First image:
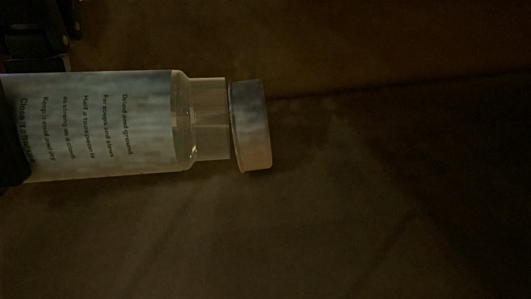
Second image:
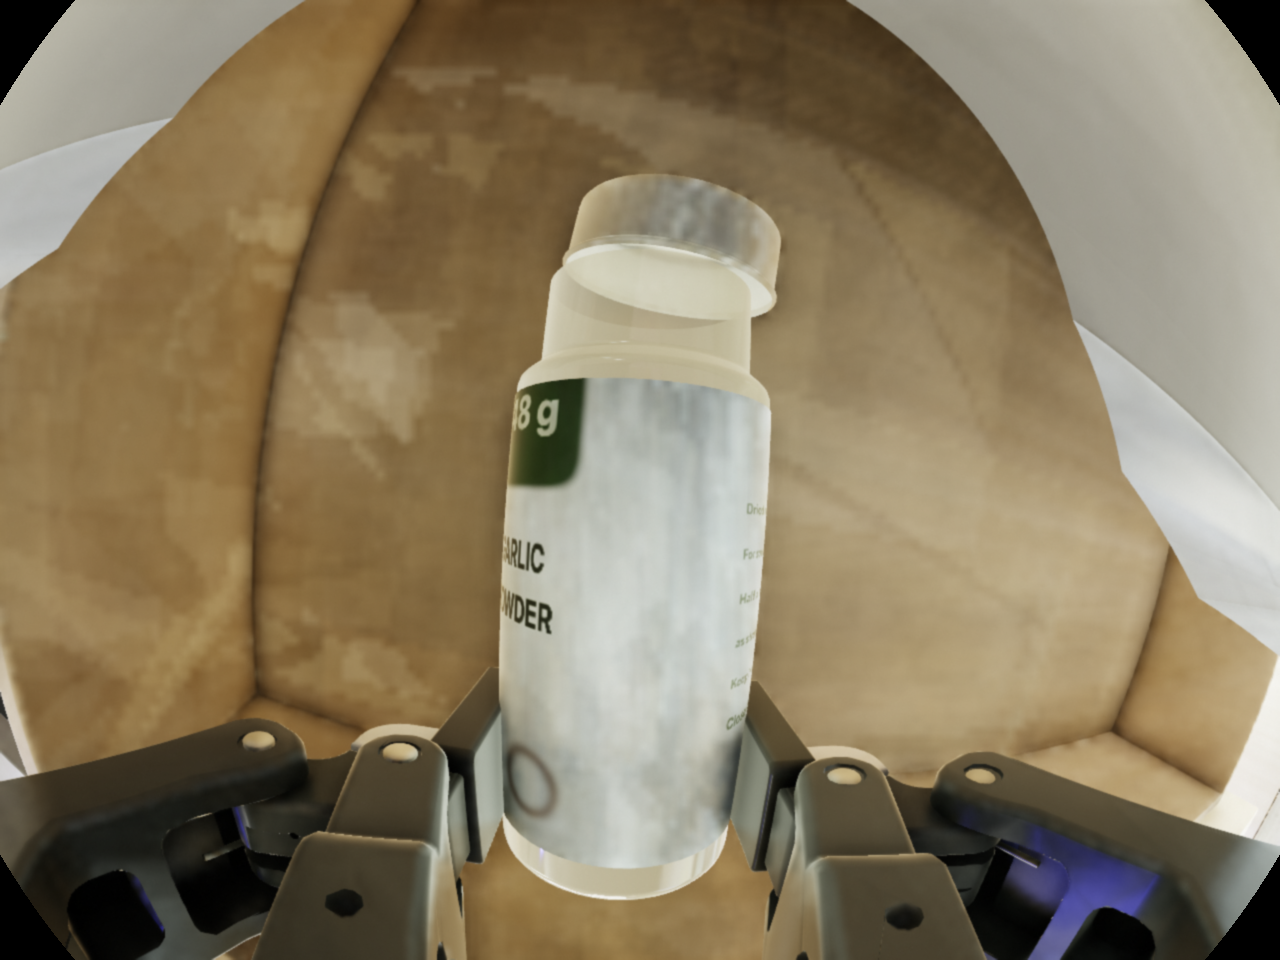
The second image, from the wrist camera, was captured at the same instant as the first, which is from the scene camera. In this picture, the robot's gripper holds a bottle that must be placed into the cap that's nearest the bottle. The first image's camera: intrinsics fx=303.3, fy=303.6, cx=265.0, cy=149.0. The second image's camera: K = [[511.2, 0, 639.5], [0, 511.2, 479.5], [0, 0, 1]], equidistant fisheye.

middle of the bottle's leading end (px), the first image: (226, 118)
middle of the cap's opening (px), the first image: (236, 127)
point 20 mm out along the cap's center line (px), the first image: (191, 133)
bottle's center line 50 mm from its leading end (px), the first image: (107, 124)
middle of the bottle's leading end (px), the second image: (650, 295)
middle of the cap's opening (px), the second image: (668, 285)
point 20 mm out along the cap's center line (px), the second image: (648, 387)
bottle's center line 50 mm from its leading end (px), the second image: (631, 579)
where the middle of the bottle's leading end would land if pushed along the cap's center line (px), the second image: (654, 276)
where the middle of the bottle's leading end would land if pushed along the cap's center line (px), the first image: (235, 117)
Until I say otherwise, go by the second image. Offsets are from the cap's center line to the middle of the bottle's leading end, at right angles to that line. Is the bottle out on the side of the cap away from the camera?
No
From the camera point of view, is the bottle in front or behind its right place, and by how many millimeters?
In front, 4 mm
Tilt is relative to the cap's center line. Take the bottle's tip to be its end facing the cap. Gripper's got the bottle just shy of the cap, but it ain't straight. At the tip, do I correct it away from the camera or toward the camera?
Toward
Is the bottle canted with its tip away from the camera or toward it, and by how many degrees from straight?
Tip away from the camera, 6°
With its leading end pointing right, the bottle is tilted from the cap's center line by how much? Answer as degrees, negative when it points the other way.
-7
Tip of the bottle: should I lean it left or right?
Right.
